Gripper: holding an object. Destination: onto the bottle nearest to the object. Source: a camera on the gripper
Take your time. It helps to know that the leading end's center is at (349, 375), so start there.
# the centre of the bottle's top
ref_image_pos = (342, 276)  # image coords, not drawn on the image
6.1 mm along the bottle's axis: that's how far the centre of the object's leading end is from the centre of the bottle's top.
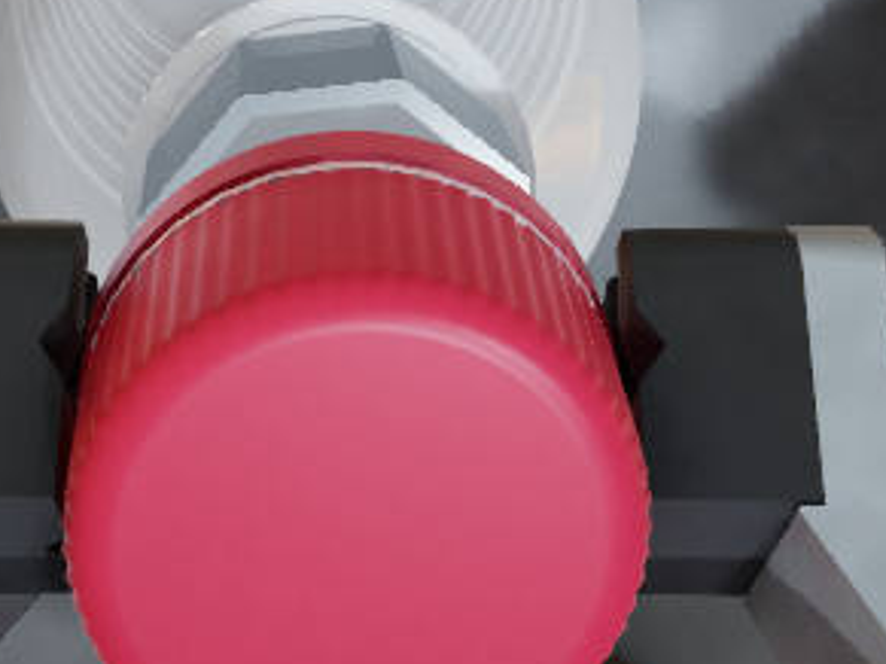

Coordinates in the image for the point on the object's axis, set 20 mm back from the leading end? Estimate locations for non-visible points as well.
(360, 542)

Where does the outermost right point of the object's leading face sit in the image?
(607, 341)

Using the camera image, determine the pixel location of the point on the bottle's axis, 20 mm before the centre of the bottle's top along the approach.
(358, 388)

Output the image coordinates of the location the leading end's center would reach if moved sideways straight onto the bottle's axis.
(347, 307)

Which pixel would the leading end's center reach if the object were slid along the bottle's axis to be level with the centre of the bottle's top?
(344, 342)

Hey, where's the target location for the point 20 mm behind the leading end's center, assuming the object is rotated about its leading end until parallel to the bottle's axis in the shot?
(367, 509)

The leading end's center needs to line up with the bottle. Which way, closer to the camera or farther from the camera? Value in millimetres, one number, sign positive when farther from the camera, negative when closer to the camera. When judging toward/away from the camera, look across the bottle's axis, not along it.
-4.3

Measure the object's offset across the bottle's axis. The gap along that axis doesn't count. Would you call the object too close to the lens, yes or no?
No

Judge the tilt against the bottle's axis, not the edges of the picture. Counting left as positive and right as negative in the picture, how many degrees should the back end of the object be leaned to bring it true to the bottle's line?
-2°

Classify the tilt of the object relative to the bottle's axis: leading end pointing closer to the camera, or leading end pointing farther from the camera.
closer

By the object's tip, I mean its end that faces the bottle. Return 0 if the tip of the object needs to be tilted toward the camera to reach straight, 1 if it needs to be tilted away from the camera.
1

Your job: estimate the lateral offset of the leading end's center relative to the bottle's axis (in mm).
4.3 mm
